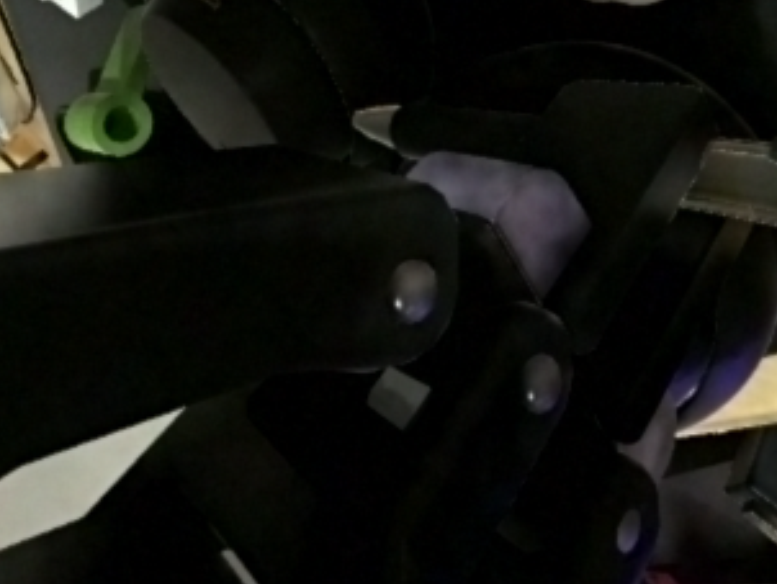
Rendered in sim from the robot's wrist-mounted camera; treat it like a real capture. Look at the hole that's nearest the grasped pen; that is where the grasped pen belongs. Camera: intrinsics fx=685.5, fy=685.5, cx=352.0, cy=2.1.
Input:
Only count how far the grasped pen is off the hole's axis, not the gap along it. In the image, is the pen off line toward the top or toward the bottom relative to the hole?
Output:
Toward the top
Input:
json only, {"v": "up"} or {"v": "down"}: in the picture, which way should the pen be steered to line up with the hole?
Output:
{"v": "down"}
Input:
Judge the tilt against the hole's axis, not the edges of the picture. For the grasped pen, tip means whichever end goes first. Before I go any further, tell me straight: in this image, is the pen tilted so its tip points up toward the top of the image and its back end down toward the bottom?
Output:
Yes
